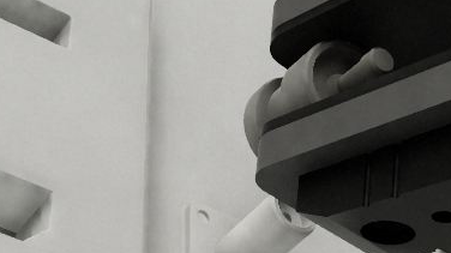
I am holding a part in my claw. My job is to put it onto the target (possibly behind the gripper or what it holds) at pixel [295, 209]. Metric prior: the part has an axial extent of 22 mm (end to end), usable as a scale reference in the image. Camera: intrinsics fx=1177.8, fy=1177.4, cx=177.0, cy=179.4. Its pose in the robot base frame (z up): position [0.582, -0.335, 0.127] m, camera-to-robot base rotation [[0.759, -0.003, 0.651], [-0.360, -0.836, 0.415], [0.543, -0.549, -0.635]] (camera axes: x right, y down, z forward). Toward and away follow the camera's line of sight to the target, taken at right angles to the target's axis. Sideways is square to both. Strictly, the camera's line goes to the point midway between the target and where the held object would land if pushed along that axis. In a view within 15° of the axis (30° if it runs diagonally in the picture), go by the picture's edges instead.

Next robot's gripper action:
Tilt the part's rear end 3.9 degrees toward the top of the picture and 14.9 degrees away from the viewer, pivoting on its leading end. Move the part 8 mm toward the bottom of the picture and 7 mm away from the viewer. Then guide it straight on.
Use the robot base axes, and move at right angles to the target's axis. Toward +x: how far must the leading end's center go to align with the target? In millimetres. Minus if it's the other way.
10
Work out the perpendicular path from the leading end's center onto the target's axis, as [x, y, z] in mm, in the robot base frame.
[10.4, -4.1, 0.0]
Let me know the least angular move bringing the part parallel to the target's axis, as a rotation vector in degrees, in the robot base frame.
[-10, 11, 0]
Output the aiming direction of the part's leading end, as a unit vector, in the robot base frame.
[0.19, 0.18, -0.96]
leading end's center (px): (289, 134)
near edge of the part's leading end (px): (256, 161)
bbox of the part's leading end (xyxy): [241, 85, 334, 184]
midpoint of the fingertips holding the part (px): (350, 106)
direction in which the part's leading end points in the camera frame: [-0.44, 0.38, 0.81]
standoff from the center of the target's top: 13 mm
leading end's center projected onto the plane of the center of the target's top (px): (233, 186)
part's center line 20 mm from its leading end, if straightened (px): (384, 43)
